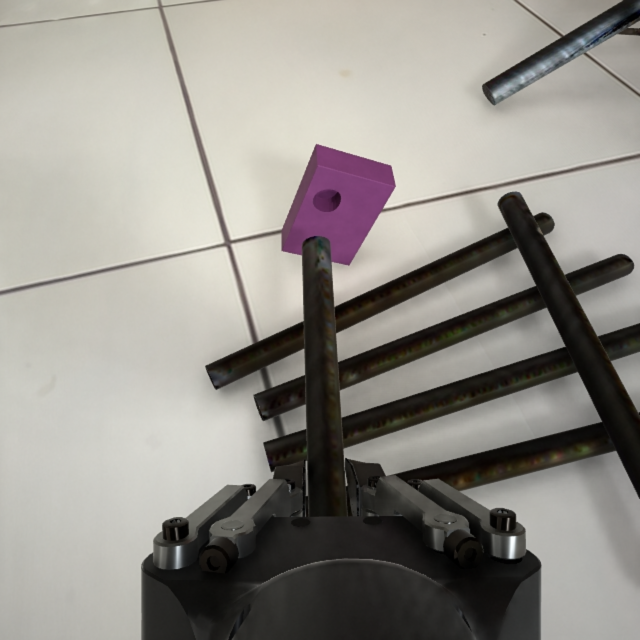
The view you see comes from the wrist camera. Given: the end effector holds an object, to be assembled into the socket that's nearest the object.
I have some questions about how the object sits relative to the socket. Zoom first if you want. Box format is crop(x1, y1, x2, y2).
crop(190, 170, 390, 370)
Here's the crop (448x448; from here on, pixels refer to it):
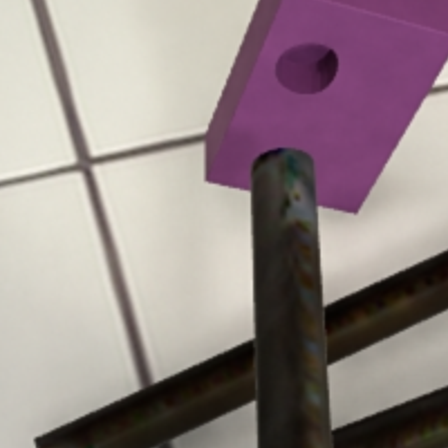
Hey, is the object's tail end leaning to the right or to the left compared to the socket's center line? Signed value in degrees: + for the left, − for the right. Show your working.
Leading end at (283, 169)
50 mm back along its center line: (290, 320)
If it were straight, that would be at (292, 314)
The difference has a component of 2.8 px to the left
At about 4.02 px/mm, that's 2.8 / 4.02 = 0.7 mm
Its tail end leans asin(0.7 / 50) = 1° that way, so its leading end points to the right
=> 1
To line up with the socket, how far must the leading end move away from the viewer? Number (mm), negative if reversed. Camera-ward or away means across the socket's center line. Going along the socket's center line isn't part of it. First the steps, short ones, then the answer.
Leading end at (283, 169), socket at (308, 69)
Gap along the axis ≈ 35.4 mm
Pushed straight in, it lands at (278, 83)
Its miss has a component of 12.1 px away from the viewer
Scale that way ≈ 2.68 px/mm
Offset = 12.1 / 2.68 = 4.5 mm
=> -4.5
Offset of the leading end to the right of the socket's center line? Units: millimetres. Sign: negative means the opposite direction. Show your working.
Leading end at (283, 169), socket at (308, 69)
Gap along the axis ≈ 35.4 mm
Pushed straight in, it lands at (278, 83)
Its miss has a component of 30.8 px to the left
Scale that way ≈ 3.43 px/mm
Offset = 30.8 / 3.43 = 9.0 mm
=> -9.0
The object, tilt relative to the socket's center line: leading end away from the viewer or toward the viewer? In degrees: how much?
Toward, 3 deg
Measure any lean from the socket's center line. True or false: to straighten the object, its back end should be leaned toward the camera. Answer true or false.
true
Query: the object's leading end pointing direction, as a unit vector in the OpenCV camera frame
[-0.04, -0.84, 0.55]
